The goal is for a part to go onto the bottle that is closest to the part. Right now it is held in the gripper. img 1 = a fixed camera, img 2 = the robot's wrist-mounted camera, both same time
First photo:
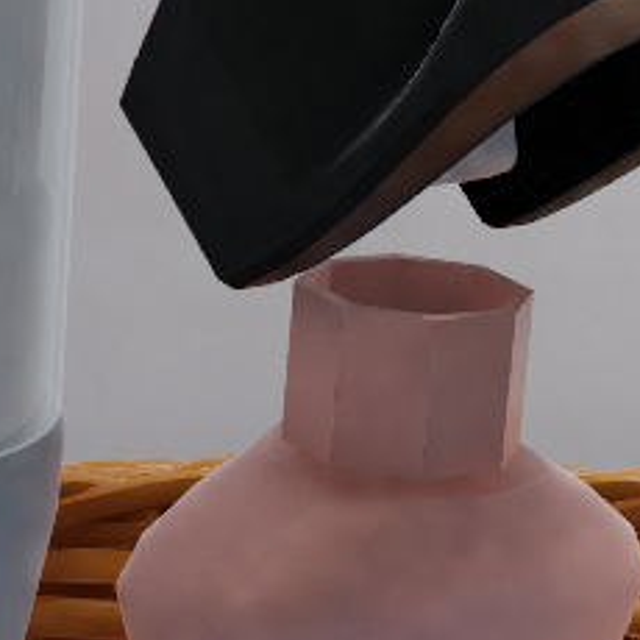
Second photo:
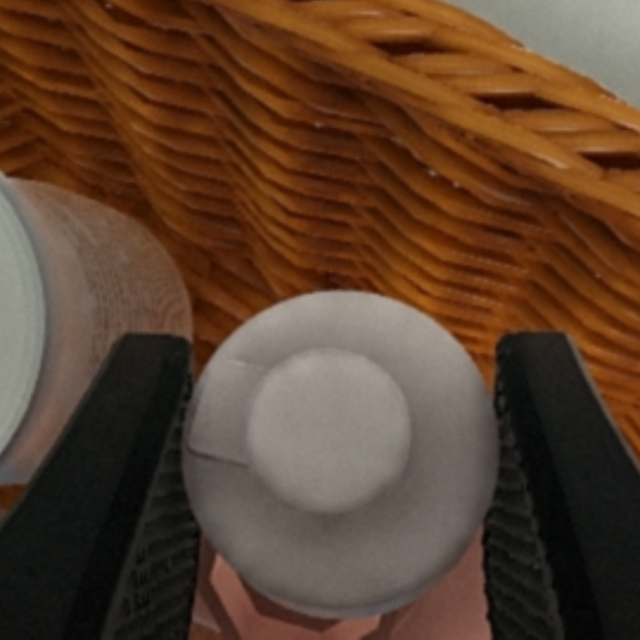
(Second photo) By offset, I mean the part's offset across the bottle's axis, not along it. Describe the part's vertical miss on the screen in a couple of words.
Too far up
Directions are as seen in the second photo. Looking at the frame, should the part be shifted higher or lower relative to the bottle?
Lower
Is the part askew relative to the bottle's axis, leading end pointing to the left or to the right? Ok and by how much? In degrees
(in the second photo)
Left, 0.3°
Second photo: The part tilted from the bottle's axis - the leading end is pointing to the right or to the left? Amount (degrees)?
Left, 0.3°
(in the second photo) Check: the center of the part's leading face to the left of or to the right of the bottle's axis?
Right
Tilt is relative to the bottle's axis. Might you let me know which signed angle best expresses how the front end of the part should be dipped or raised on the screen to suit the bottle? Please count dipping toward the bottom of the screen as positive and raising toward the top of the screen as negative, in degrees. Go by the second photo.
-14.6°
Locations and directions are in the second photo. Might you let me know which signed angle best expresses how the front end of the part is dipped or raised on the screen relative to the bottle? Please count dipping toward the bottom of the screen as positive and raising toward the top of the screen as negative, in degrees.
+14.6°
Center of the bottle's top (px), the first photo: (416,286)
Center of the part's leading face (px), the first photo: (370,184)
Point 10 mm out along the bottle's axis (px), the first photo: (426,169)
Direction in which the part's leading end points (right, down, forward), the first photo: [0.10, 0.99, 0.04]
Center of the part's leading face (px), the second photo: (344,471)
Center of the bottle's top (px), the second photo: (303,569)
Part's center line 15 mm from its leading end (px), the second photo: (339,439)
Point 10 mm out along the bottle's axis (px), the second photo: (296,588)
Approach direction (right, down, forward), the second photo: [0.02, 0.09, 1.00]
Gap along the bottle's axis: 6.0 mm
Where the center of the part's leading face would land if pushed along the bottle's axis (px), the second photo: (346,465)
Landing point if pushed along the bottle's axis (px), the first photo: (364,252)
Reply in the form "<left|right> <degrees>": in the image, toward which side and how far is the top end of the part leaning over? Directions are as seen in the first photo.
left 10.7
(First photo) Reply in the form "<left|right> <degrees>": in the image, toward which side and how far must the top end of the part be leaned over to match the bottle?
right 10.7
